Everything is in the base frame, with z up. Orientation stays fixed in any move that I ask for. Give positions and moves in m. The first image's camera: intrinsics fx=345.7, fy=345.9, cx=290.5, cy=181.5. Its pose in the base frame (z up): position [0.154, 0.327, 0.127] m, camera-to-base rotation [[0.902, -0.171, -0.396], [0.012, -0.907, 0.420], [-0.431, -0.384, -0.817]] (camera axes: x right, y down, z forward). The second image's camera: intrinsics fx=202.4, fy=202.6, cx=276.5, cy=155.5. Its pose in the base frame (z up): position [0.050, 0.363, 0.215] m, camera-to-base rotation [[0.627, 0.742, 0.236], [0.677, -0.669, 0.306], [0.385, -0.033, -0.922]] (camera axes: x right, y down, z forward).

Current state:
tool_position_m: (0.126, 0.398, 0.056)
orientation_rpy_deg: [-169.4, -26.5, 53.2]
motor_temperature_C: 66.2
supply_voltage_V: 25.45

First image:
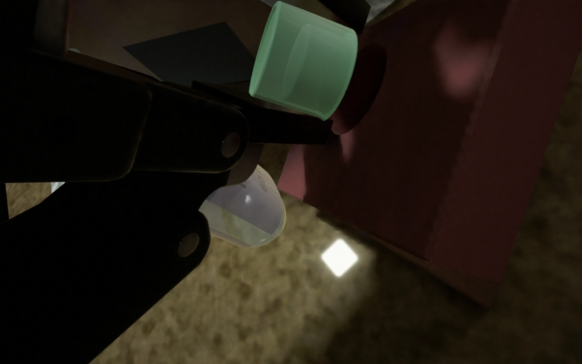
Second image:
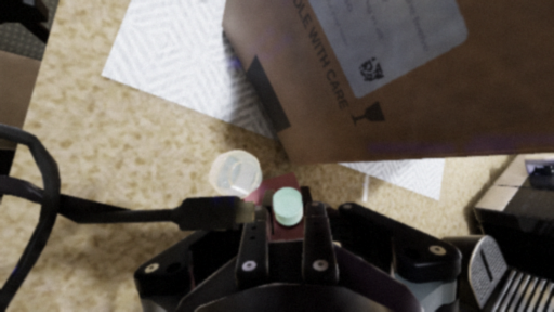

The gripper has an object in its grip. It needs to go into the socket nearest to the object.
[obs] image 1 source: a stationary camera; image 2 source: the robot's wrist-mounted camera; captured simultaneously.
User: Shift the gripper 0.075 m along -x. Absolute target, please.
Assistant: (0.051, 0.398, 0.056)
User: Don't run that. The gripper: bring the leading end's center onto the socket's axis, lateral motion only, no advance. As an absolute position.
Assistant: (0.125, 0.398, 0.056)
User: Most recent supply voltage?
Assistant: 25.45 V
